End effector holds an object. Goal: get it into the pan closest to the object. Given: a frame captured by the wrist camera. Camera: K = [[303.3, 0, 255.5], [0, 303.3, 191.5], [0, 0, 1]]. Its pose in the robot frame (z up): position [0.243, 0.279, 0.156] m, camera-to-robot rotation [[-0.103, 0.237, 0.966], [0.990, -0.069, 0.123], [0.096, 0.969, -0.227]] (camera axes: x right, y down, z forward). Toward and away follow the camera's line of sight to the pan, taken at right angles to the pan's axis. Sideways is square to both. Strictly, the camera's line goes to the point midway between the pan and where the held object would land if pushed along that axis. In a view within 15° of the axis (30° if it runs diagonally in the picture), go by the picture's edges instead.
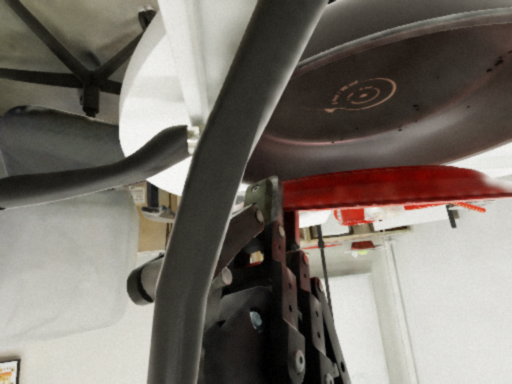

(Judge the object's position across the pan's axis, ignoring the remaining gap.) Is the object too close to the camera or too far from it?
Too close

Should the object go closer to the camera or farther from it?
Farther

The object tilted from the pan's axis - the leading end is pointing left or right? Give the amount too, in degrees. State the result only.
Right, 5 degrees

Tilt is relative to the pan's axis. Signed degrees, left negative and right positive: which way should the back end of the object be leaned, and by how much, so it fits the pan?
+5°

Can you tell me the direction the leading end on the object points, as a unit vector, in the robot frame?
[-0.15, 0.02, -0.99]

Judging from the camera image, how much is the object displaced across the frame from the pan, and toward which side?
16 mm toward the left

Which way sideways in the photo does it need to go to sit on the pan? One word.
right

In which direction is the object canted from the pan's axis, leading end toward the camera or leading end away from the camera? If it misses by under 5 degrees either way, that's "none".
Toward

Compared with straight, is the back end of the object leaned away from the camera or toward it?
Away from the camera

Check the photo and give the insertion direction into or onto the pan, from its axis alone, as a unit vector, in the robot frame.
[0.00, 0.00, -1.00]
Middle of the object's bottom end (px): (358, 180)
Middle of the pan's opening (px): (371, 147)
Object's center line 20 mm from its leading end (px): (360, 202)
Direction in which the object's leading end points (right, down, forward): [-0.06, -1.00, 0.08]
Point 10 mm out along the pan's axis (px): (373, 157)
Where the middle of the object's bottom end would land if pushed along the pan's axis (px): (352, 146)
